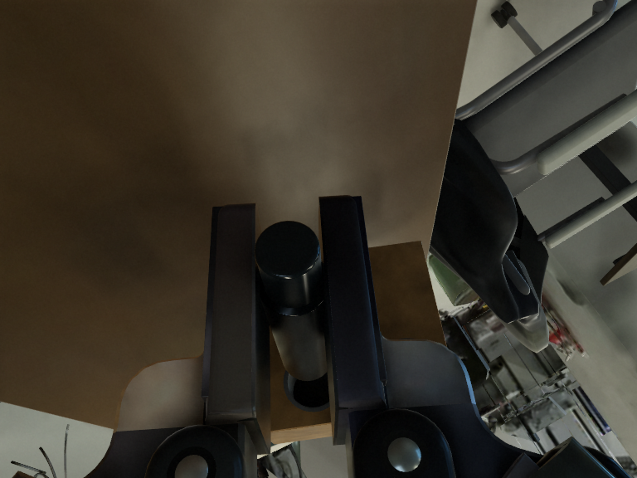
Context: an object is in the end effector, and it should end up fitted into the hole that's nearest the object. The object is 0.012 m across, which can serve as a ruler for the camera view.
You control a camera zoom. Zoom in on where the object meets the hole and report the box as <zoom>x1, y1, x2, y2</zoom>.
<zoom>230, 250, 410, 430</zoom>
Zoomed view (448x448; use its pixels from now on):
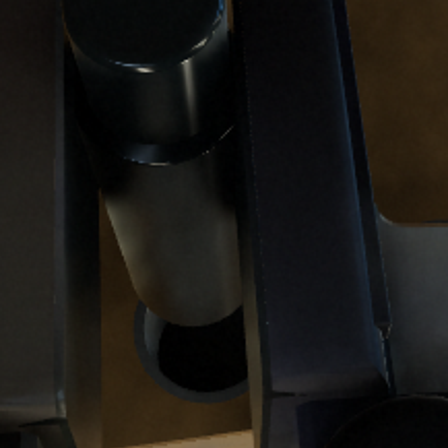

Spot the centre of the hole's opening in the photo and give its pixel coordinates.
[207, 325]

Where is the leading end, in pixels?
[193, 263]

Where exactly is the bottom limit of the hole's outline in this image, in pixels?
[207, 392]

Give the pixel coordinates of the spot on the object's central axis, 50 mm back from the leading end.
[148, 28]

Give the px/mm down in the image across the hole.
9.6

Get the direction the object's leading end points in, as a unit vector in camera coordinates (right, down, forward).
[0.04, 0.48, 0.88]

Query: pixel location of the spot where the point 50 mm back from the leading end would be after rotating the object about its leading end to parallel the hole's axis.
[129, 47]

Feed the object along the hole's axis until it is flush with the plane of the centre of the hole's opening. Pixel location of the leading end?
[206, 305]

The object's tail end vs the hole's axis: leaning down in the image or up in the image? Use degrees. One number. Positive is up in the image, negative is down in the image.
1.5

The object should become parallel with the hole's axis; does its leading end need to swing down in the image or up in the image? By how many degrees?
up, 1.5 degrees

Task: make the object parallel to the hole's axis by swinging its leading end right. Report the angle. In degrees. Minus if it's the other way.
1.3

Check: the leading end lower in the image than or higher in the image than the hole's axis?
higher

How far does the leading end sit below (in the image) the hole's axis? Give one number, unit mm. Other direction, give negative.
-2.1
